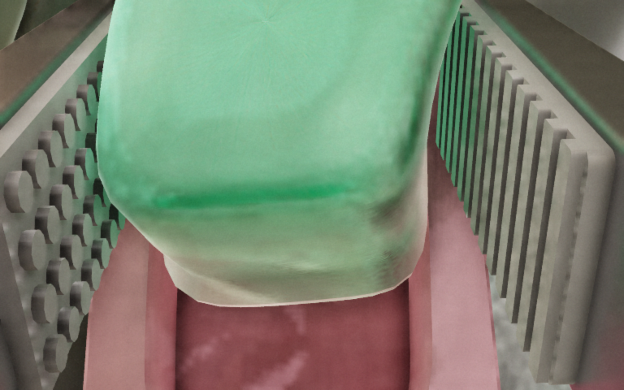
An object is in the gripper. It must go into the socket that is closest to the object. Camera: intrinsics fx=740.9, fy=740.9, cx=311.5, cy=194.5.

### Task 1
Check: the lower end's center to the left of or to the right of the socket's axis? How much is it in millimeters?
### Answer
Right, 2.4 mm

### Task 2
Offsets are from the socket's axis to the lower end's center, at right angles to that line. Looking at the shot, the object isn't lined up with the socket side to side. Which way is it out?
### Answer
Right

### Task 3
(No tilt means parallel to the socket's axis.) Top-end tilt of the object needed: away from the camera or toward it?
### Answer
The top end needs tilting 3° away from the camera.

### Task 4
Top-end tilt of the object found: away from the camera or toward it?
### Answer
The top end is tilted 3° toward the camera.

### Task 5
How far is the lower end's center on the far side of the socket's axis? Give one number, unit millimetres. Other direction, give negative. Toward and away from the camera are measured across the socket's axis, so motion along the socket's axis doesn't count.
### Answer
18.0

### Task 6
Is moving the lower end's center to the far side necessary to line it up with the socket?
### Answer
No
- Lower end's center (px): (296, 154)
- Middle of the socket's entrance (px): (290, 278)
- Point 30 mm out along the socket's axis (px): (283, 223)
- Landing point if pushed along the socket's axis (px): (296, 169)
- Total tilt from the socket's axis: 3°
